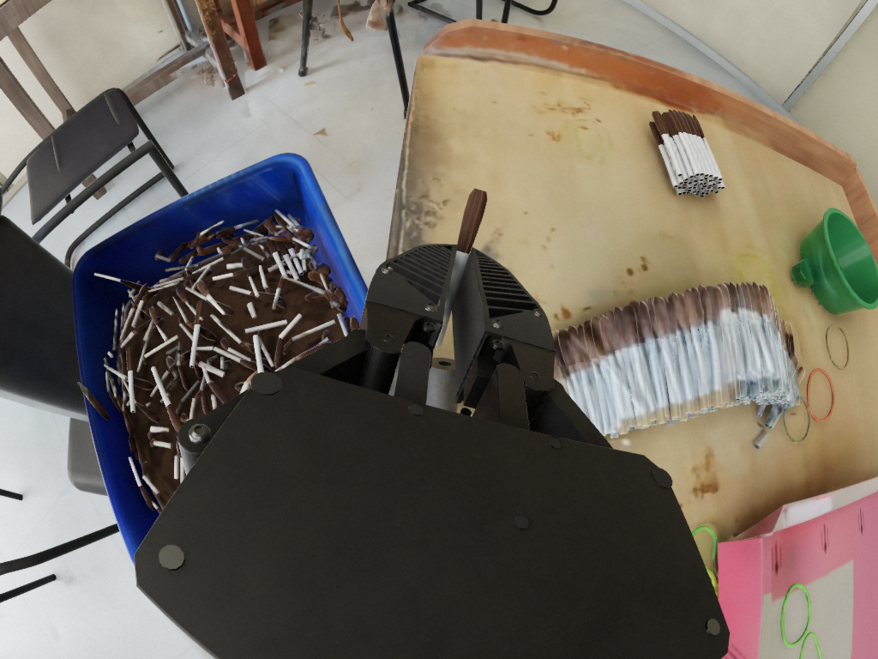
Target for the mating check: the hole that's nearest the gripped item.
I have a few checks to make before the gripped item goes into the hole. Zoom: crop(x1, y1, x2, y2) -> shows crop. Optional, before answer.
crop(360, 290, 490, 420)
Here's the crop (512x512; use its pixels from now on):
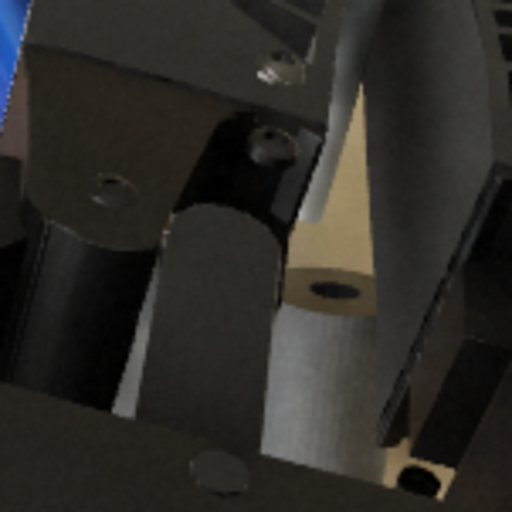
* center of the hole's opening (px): (335, 290)
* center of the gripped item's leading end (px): (300, 215)
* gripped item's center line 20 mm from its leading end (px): (351, 36)
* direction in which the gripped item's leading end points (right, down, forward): [-0.26, 0.93, 0.24]
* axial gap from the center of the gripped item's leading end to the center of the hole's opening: 9.1 mm
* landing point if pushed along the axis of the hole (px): (291, 295)
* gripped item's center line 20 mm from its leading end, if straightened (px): (322, 30)

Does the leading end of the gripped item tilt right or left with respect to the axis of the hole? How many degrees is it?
left, 9 degrees

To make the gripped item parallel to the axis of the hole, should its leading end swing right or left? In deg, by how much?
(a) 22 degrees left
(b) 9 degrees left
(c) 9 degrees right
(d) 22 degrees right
c

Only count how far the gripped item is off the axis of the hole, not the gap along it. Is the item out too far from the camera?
No

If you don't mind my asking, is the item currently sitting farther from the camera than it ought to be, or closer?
closer
